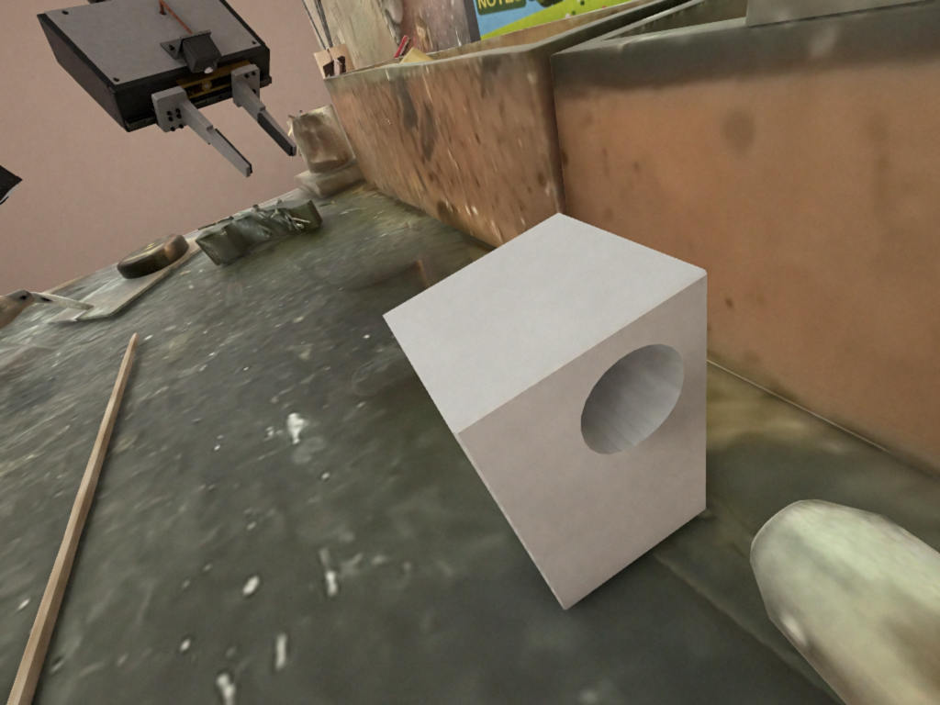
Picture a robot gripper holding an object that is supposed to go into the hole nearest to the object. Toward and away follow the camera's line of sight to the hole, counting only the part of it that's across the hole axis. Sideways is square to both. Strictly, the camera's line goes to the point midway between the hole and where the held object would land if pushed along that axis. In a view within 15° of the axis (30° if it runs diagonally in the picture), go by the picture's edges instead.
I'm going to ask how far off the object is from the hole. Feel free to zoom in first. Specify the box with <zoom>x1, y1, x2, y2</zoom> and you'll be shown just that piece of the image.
<zoom>450, 130, 940, 620</zoom>
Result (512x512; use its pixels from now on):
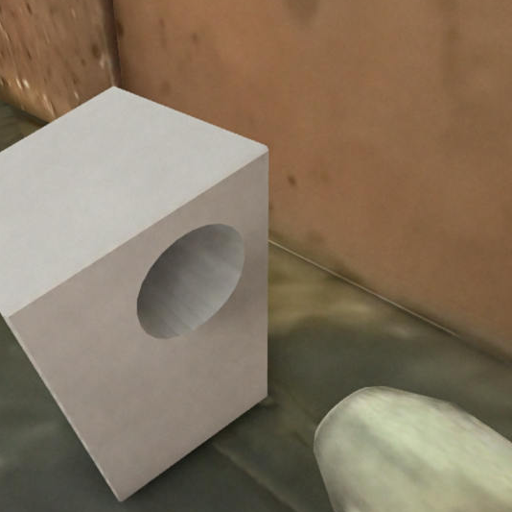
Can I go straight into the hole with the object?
No. Shift the object 3.4 mm closer to the camera. Then guide it straight in.
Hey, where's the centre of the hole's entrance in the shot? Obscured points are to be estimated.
(192, 285)
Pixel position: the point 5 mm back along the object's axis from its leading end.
(382, 450)
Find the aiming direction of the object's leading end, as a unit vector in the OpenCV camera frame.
[-0.39, -0.50, 0.77]
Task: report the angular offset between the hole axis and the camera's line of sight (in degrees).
58.8 degrees
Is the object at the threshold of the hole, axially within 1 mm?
No
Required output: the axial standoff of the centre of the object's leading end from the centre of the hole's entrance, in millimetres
26.0 mm
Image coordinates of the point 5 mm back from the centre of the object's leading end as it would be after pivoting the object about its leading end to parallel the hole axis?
(383, 449)
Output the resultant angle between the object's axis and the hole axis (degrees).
1.5 degrees
